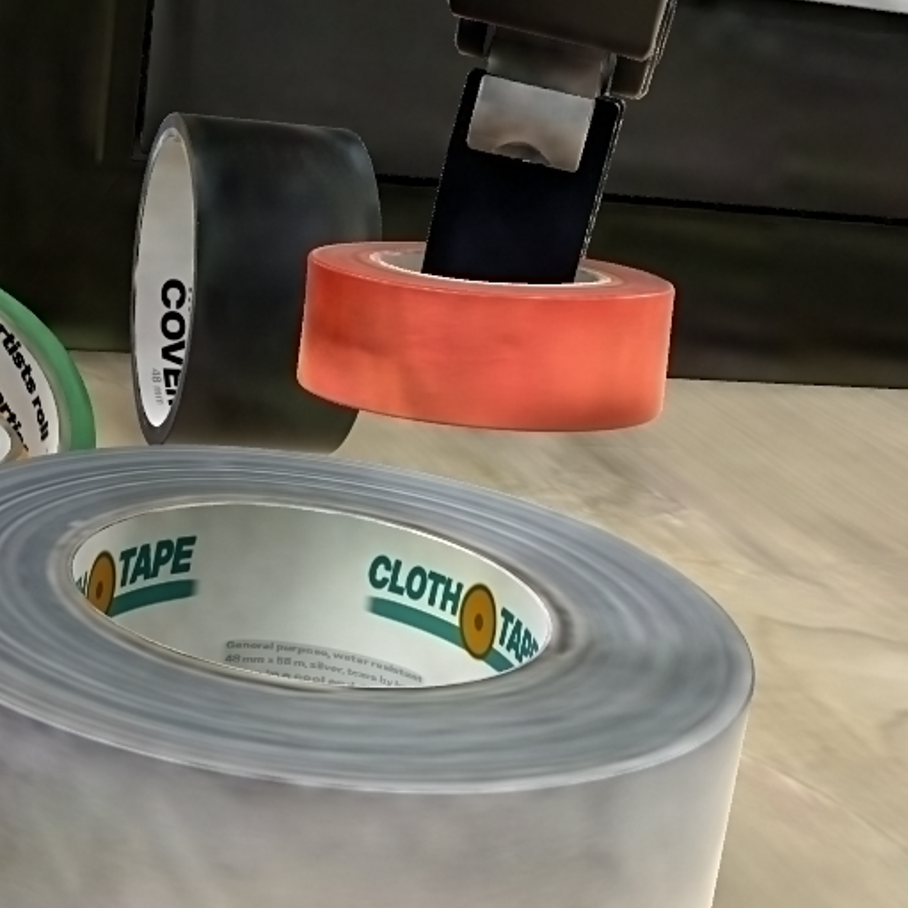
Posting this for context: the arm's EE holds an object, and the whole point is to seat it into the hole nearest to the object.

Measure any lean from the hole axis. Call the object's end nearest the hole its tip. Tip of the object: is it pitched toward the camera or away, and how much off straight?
Toward, 5°

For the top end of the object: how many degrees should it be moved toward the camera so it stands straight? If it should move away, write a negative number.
+5°

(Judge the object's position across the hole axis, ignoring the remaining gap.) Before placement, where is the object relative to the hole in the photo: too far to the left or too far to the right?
It's too far to the right.

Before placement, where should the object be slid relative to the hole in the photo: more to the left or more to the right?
It should be slid more to the left.

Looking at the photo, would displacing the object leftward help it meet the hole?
Yes

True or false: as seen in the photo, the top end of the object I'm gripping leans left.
True

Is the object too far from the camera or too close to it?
Too close to the camera, by 12.2 mm.

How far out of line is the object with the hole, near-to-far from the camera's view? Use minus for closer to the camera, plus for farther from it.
-12.2 mm

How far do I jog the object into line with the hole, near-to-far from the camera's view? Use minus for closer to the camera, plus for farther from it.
+12.2 mm
